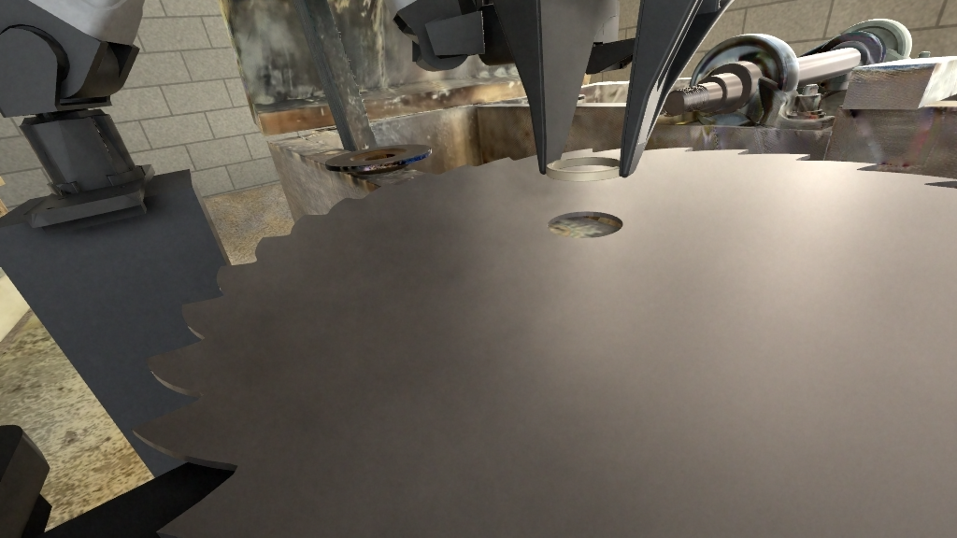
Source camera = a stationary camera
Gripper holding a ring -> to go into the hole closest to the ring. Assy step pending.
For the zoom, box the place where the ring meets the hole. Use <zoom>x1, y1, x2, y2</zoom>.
<zoom>520, 140, 650, 270</zoom>
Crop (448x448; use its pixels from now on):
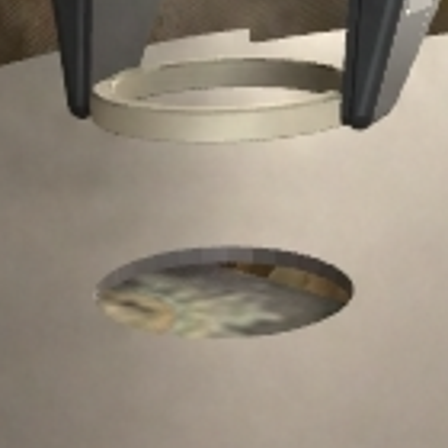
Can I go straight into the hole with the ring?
Yes. It's lined up and straight, so push it straight in.
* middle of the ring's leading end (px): x=225, y=111
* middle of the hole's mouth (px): x=221, y=289
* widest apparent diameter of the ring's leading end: 275 px
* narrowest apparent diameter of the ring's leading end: 59 px
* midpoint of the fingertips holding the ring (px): x=221, y=113
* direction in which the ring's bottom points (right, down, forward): [0.09, 0.90, 0.42]
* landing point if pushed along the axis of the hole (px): x=223, y=288
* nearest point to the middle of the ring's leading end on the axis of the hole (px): x=222, y=111
